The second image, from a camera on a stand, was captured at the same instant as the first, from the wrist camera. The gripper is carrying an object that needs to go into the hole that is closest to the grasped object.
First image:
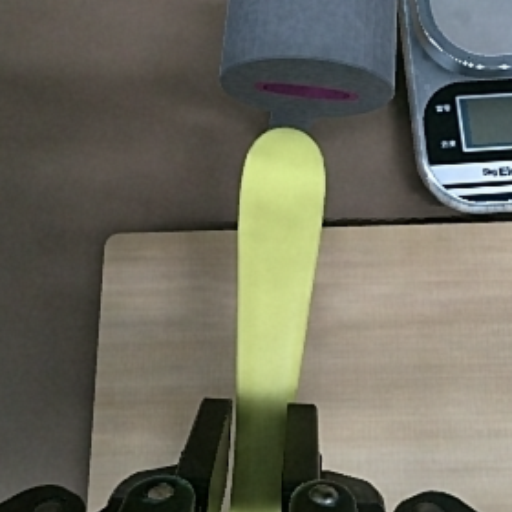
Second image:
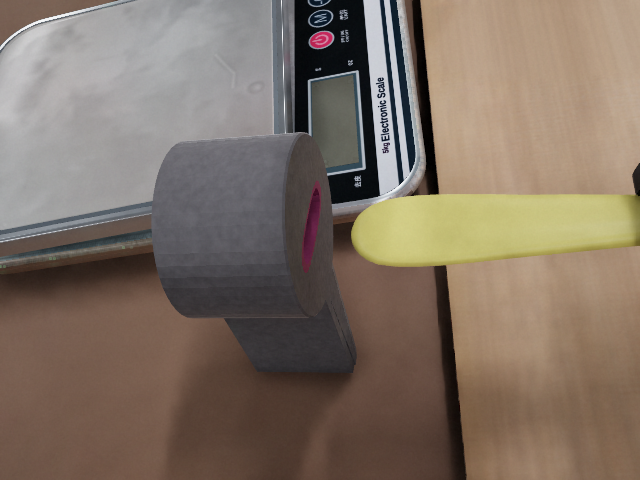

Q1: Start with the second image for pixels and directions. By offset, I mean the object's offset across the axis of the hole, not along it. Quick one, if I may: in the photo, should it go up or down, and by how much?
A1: Up, 2.5 mm
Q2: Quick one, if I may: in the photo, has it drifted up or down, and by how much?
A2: Down, 2.5 mm
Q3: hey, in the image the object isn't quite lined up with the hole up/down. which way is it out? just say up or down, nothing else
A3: down
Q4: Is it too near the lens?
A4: Yes
